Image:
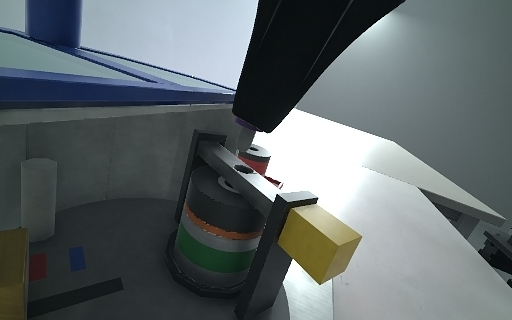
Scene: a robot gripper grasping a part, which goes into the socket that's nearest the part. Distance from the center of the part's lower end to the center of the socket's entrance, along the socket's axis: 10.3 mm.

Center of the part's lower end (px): (241, 150)
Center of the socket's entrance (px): (243, 169)
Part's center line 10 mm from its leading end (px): (247, 133)
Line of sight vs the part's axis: 74°
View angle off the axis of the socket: 69°
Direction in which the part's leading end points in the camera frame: [-0.34, 0.89, 0.30]
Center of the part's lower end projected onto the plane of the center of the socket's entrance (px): (236, 166)

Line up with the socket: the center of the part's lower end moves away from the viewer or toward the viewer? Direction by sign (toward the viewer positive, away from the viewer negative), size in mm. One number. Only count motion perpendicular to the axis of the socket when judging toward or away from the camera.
0
